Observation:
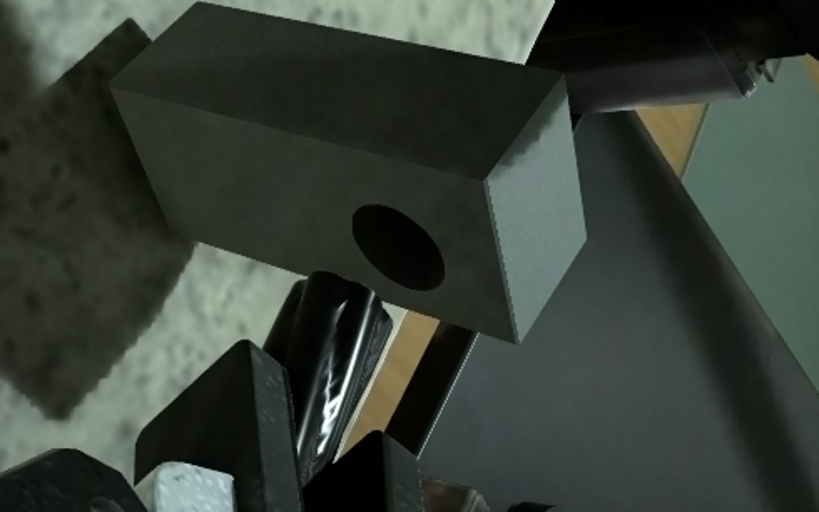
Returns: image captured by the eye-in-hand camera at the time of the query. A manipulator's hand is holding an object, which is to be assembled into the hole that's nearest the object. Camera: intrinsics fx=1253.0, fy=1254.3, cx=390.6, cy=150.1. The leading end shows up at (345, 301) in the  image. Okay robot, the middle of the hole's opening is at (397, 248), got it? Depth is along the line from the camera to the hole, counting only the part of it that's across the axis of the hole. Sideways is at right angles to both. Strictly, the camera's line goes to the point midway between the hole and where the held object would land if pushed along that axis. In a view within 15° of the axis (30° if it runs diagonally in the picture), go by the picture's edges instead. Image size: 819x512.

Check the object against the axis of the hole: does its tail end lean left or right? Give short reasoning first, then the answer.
Leading end at (345, 301)
10 mm back along its center line: (318, 358)
If it were straight, that would be at (306, 351)
The difference has a component of 14.0 px right
At about 7.19 px/mm, that's 14.0 / 7.19 = 1.9 mm
Its tail end leans asin(1.9 / 10) = 11° that way, so its leading end points left
Final answer: Right
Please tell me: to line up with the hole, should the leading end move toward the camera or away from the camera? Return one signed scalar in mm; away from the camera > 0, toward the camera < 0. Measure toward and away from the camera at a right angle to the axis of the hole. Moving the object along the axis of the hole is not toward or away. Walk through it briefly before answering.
Leading end at (345, 301), hole at (397, 248)
Gap along the axis ≈ 20.8 mm
Pushed straight in, it lands at (417, 207)
Its miss has a component of 44.5 px toward the camera
Scale that way ≈ 3.53 px/mm
Offset = 44.5 / 3.53 = 12.6 mm
Final answer: +12.6
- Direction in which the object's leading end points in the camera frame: [0.35, -0.72, 0.60]
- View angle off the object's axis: 60 degrees
